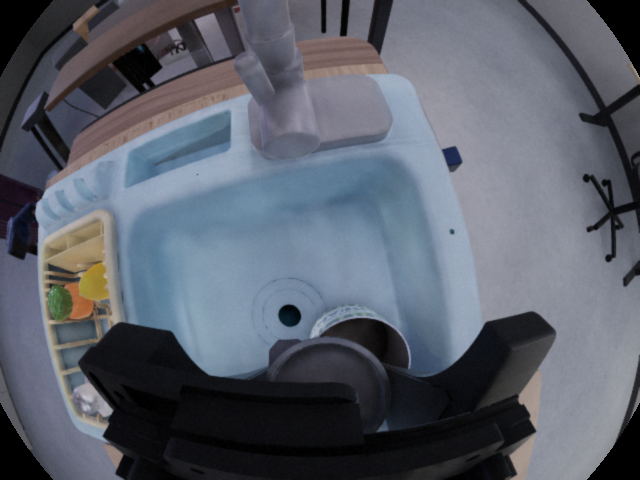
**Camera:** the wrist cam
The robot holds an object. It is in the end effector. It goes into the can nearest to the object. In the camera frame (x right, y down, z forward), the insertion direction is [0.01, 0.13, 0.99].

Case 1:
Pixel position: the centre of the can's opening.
(359, 367)
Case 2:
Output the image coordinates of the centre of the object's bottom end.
(326, 394)
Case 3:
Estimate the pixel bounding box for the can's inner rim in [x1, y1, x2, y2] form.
[306, 318, 408, 410]
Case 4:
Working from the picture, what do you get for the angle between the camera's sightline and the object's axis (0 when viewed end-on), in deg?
15
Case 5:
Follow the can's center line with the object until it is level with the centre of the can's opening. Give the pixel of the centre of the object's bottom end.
(326, 385)
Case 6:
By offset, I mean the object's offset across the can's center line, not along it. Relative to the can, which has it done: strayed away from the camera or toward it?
away
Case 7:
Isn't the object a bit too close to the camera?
No
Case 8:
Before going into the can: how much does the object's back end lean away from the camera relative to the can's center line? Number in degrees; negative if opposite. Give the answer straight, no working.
-13
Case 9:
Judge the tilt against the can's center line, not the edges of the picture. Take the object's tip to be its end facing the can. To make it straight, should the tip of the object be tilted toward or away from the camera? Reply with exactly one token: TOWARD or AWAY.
TOWARD
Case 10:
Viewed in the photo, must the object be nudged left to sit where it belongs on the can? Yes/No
No
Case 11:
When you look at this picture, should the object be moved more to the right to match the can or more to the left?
right
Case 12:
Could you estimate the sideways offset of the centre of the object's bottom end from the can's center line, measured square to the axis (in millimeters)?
21.8
